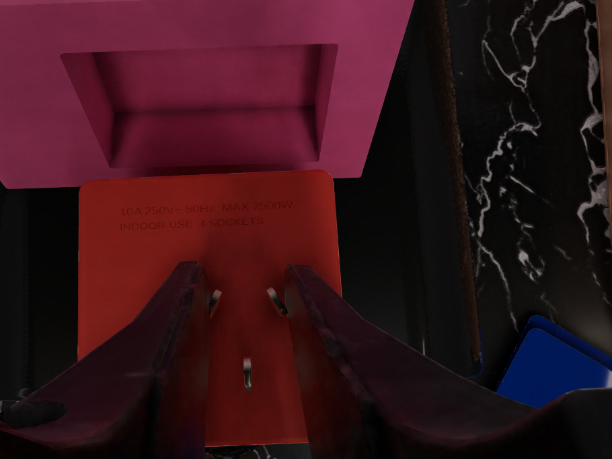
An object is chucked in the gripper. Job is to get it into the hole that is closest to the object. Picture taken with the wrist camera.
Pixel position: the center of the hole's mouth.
(207, 115)
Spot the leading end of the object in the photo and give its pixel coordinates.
(211, 194)
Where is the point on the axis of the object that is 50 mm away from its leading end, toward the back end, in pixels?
(218, 384)
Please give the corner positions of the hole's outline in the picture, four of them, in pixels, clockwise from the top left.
(58, 53), (338, 43), (318, 161), (110, 168)
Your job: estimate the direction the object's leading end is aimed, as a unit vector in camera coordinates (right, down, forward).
[-0.04, -0.98, 0.22]
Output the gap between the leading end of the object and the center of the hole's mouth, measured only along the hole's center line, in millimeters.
12.8 mm
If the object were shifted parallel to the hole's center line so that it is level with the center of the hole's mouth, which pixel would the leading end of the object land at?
(211, 152)
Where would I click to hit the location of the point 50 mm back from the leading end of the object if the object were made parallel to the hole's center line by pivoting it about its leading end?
(212, 383)
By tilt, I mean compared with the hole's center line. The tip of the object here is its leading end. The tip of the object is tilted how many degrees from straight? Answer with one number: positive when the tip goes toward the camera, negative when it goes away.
+13°
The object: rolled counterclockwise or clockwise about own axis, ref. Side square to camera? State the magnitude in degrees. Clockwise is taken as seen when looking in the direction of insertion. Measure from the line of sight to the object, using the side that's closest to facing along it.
counterclockwise, 2°
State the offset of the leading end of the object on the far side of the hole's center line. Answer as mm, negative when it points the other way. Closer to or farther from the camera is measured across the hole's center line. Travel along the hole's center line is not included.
21.2
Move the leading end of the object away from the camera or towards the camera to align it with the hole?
towards
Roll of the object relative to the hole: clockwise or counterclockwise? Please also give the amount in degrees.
clockwise, 1°
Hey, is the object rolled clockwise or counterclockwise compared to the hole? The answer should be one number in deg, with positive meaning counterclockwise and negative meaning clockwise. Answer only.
-1
